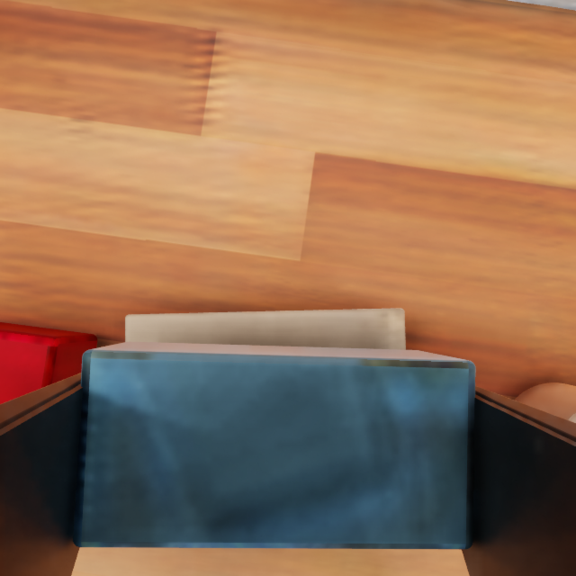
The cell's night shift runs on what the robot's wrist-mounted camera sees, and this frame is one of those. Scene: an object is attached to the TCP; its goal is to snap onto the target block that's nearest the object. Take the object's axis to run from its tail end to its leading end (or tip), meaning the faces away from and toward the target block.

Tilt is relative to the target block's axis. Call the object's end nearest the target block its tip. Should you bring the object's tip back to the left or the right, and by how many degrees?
The right, 4°
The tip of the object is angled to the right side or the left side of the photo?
It is angled to the left side.
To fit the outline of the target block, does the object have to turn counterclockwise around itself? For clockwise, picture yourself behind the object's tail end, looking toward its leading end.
Yes
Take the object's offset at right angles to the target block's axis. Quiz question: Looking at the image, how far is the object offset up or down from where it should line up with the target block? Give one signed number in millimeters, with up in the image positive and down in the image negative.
-6.7 mm
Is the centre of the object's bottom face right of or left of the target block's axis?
Right
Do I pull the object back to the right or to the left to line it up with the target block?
left
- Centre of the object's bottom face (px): [272, 417]
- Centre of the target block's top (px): [266, 379]
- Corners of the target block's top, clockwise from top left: [122, 312], [406, 306], [411, 446], [123, 453]
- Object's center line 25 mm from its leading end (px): [279, 445]
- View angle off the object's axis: 10 degrees
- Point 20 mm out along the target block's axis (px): [262, 390]
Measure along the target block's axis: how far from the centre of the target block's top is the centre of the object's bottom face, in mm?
Hard to tell when looking along the axis: probably 0 to 12 mm. A side view would settle it.
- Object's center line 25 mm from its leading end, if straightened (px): [269, 445]
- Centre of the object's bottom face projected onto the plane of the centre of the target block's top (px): [273, 410]
